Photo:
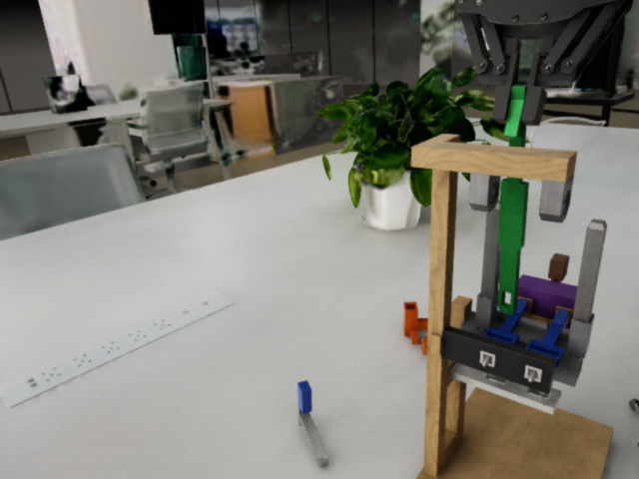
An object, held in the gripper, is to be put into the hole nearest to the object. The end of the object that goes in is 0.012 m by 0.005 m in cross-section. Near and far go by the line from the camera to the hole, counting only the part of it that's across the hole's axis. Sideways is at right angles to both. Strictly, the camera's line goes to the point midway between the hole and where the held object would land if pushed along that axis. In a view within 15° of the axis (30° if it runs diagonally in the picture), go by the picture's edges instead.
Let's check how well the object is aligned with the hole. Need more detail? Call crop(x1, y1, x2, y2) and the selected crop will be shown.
crop(460, 230, 580, 350)
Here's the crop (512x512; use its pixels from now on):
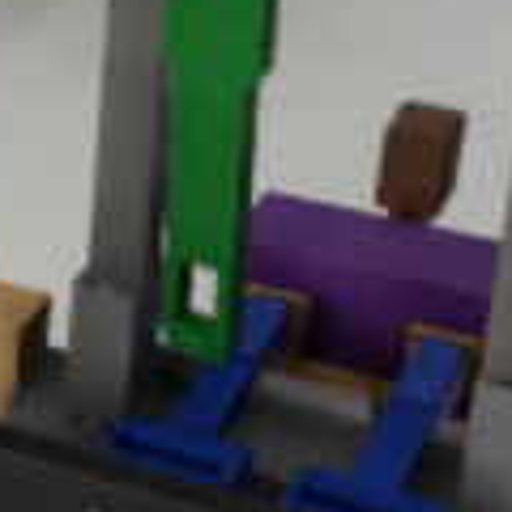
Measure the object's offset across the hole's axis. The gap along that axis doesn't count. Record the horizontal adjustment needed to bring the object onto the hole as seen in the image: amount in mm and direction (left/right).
2.5 mm left
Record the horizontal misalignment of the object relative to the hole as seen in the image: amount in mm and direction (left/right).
2.5 mm right
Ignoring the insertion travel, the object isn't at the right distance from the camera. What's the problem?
It's too far from the camera.
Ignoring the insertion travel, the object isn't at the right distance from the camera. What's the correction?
Bring it closer to the camera.
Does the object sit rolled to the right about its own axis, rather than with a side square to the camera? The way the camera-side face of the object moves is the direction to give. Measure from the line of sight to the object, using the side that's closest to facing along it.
no
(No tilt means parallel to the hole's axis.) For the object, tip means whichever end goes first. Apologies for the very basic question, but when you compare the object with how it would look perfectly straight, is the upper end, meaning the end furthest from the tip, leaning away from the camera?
No
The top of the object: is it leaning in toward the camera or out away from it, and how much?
In toward the camera, 6.5 degrees
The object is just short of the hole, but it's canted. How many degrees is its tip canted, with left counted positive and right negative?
-1.8°
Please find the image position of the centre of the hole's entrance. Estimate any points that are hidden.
(174, 451)
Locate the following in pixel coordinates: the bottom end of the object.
(199, 356)
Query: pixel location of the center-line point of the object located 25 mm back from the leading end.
(206, 233)
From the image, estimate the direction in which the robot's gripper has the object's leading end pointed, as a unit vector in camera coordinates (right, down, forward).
[0.13, 0.88, 0.46]
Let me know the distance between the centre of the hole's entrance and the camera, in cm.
38.4 cm
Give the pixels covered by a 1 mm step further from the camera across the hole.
3.1
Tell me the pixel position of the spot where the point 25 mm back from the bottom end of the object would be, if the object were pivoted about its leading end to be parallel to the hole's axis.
(212, 225)
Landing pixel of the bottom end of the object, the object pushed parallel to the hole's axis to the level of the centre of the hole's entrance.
(190, 447)
